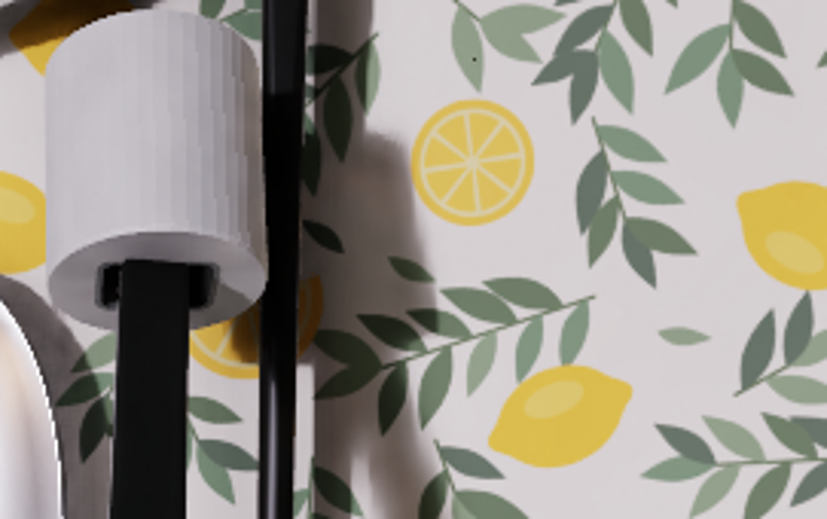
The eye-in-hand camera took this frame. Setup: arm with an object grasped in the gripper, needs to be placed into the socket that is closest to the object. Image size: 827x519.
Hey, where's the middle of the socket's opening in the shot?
(156, 286)
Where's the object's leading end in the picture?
(154, 274)
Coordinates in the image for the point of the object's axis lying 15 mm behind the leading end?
(150, 394)
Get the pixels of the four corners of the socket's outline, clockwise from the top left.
(103, 264), (216, 264), (206, 308), (100, 307)
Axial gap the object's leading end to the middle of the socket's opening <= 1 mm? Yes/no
yes
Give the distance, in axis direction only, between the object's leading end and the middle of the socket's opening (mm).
0.7
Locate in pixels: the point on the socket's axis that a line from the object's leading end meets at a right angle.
(156, 293)
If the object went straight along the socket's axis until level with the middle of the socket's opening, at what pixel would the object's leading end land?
(154, 267)
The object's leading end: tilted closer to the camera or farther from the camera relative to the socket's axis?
farther
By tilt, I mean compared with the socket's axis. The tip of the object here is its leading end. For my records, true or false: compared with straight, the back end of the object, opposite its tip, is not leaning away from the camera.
True
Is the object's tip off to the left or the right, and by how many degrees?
The right, 3°
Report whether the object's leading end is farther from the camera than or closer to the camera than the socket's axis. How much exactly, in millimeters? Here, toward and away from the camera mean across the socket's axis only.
4.2 mm closer
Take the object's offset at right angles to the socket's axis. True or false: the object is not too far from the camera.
True
